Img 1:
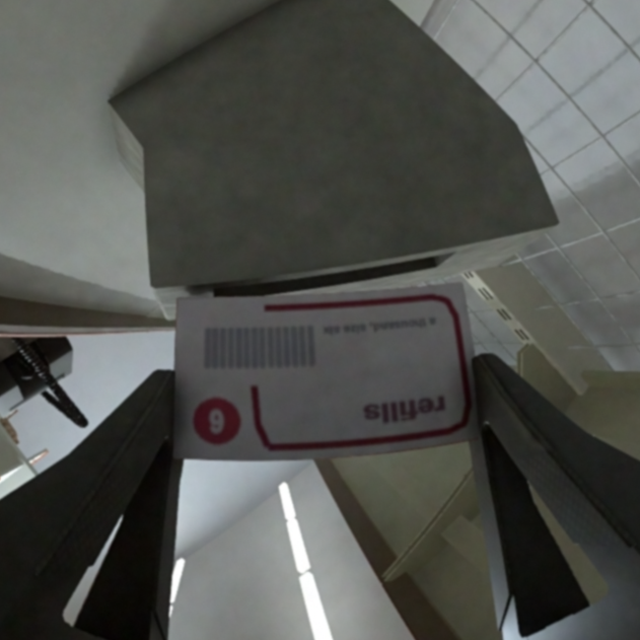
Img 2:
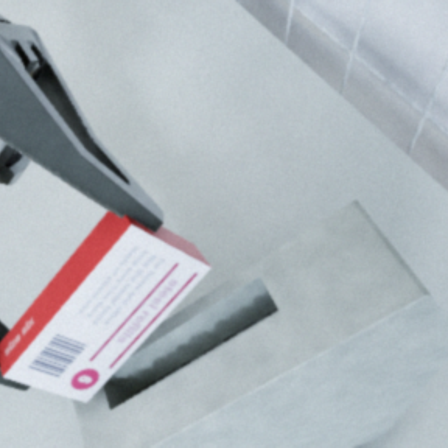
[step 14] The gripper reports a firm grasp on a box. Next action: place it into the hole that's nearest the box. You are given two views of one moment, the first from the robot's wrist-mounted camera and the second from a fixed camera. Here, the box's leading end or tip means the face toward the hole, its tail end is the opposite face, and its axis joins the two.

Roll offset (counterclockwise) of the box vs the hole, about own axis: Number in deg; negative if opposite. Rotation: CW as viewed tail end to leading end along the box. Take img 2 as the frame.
10
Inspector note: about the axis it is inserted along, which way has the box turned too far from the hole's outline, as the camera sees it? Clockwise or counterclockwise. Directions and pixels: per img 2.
counterclockwise
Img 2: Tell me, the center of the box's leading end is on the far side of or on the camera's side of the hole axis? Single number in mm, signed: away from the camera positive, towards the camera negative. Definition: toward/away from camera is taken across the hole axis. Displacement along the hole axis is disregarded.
14
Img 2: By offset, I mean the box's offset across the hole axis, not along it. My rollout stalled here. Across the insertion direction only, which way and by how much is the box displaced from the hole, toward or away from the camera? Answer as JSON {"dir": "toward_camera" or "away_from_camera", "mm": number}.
{"dir": "away_from_camera", "mm": 14}
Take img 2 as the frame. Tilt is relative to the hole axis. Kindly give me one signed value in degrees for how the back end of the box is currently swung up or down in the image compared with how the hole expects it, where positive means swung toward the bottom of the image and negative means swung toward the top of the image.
+6°
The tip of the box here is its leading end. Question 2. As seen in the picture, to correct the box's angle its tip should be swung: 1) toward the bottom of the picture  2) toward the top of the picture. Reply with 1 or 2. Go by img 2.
1
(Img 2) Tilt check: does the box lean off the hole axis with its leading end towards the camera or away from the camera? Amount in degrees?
towards, 7°
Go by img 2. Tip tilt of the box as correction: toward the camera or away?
As correction, the tip should be tilted 7° away from the camera.
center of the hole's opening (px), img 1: (339, 278)
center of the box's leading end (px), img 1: (321, 301)
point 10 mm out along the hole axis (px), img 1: (347, 315)
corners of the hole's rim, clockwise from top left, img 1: (213, 288), (457, 251), (436, 267), (213, 302)
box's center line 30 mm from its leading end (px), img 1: (329, 428)
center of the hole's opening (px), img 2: (182, 345)
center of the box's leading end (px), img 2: (139, 325)
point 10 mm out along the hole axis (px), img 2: (166, 335)
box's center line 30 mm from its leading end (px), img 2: (73, 298)
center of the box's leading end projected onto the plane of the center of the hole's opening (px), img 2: (151, 332)
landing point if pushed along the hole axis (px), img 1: (314, 271)
